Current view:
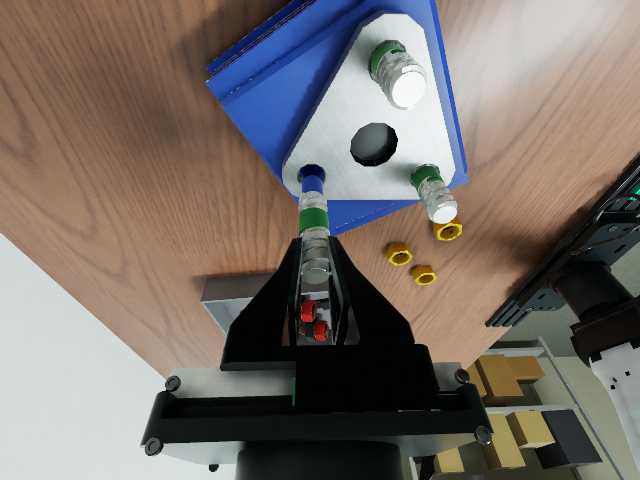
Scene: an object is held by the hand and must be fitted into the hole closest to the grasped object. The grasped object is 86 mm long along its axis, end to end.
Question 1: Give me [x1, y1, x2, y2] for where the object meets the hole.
[250, 140, 360, 250]
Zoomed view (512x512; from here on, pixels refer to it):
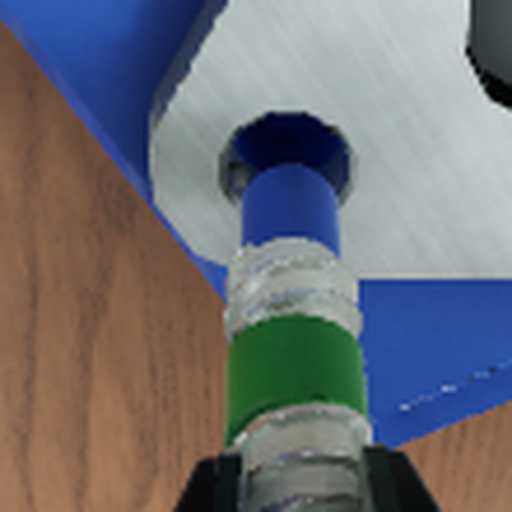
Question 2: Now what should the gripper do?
Tilt the object's tail end 3.6° to the near side, pivoting on its leading end. Then slide it straight in.
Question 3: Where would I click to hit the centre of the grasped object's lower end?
[288, 195]
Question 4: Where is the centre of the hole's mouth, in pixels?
[287, 172]
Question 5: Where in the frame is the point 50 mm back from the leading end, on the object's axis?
[296, 419]
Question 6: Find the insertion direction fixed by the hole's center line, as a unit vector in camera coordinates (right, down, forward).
[-0.03, -0.72, 0.70]
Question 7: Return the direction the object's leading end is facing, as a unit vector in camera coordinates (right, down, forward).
[-0.04, -0.76, 0.65]
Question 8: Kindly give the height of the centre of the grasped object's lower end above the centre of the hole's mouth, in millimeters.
8.3 mm
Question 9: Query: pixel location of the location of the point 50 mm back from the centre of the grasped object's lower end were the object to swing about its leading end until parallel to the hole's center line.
[293, 403]
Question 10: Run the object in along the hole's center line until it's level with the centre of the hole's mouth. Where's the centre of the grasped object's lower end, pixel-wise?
[288, 167]
